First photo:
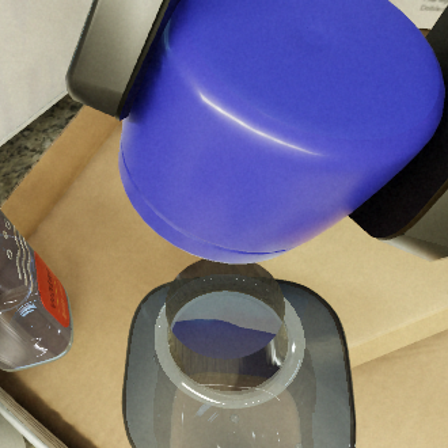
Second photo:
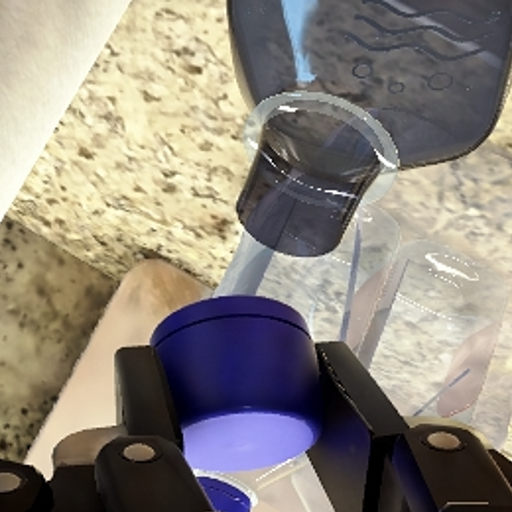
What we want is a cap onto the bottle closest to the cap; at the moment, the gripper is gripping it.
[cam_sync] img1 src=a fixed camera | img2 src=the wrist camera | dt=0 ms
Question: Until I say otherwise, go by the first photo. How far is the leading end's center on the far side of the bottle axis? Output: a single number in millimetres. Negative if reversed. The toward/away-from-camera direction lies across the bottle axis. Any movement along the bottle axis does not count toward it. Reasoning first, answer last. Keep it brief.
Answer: The first photo: leading end at x=215, y=175, bottle at x=222, y=304
The second photo: leading end at x=227, y=336, bottle at x=288, y=222
Let g be the gap along the axis, d the offset away from the first photo's camera, and s the offset to the right in the first photo
s ≈ 0.5 mm
In the first photo it looks 18.6 mm out along the axis: 0.41 g + 0.91 d - 0.01 s = 18.6
In the second photo it looks 23.0 mm out along the axis: 0.82 g - 0.53 d - 0.21 s = 23.0
Solving: g = 32.1 mm, d = 6.0 mm
Final answer: 6.0

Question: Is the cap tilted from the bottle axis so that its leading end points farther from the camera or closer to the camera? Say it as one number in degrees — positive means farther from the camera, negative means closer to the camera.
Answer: 4

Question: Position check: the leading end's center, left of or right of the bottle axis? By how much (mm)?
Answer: 0.5 mm right

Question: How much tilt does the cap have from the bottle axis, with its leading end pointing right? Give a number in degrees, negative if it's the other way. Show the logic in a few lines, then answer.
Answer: Leading end at x=215, y=175
20 mm back along its center line: x=301, y=53
If it were straight, that would be at x=206, y=48
The difference has a component of 96.2 px right
At about 10.87 px/mm, that's 96.2 / 10.87 = 8.9 mm
Its tail end leans asin(8.9 / 20) = 26° that way, so its leading end points left
Final answer: -26
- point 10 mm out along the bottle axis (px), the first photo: x=220, y=281
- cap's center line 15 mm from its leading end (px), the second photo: x=235, y=409
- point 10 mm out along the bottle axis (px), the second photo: x=271, y=261
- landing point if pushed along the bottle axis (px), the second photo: x=287, y=203
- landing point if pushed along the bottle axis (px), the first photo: x=222, y=277

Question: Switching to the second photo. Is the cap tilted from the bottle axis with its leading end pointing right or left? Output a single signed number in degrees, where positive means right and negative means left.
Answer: -26

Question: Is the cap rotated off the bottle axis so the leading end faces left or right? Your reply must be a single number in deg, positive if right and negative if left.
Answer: -26
